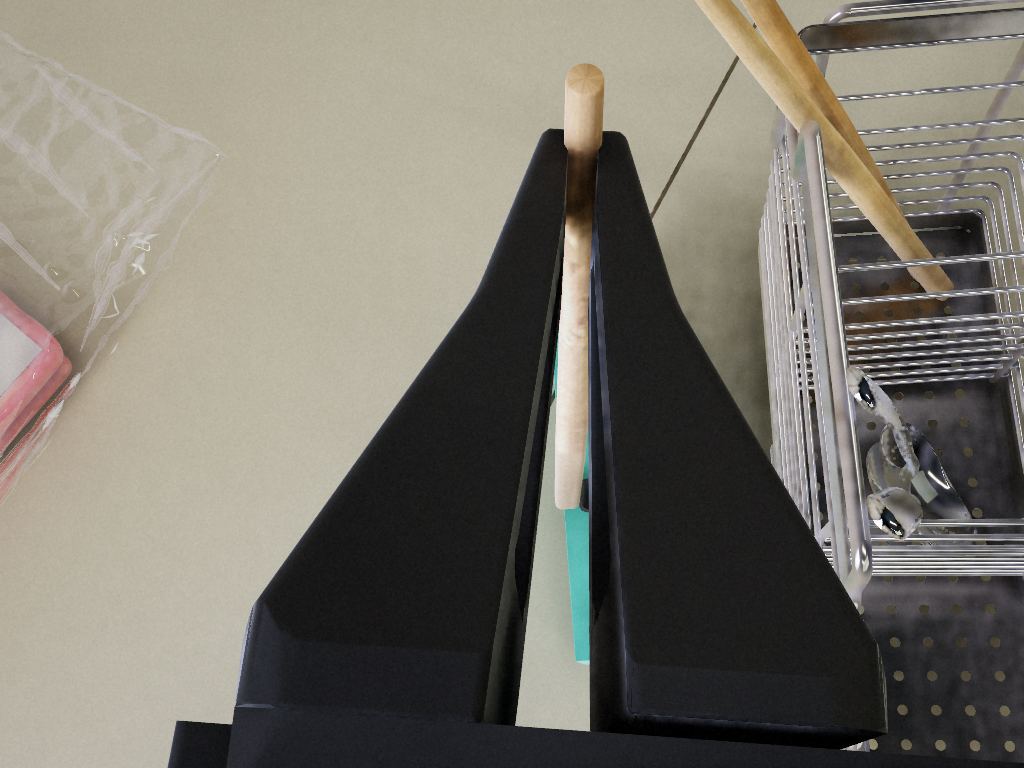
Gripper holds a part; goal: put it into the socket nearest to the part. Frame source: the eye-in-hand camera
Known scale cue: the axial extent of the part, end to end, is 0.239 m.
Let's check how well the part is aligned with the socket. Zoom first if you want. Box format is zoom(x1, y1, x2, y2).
zoom(490, 410, 630, 550)
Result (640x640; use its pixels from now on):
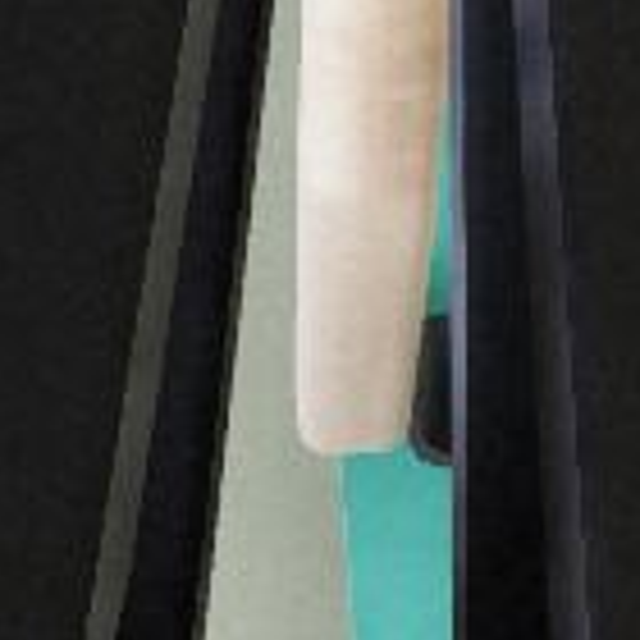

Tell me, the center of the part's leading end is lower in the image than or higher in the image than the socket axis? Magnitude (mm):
lower, 1.2 mm

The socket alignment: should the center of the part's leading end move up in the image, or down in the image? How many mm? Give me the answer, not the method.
up, 1.2 mm

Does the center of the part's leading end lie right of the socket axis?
no

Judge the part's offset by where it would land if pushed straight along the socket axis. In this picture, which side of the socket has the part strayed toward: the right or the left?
It has strayed toward the left.

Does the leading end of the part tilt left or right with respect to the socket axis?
left
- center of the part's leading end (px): [352, 400]
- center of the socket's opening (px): [481, 387]
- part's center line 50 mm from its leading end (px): [359, 250]
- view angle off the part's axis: 11°

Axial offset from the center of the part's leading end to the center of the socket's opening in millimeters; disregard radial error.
Unclear from nearly end-on: probably 0 to 31 mm. A look from the side would settle it.
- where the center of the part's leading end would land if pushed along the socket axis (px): [356, 407]
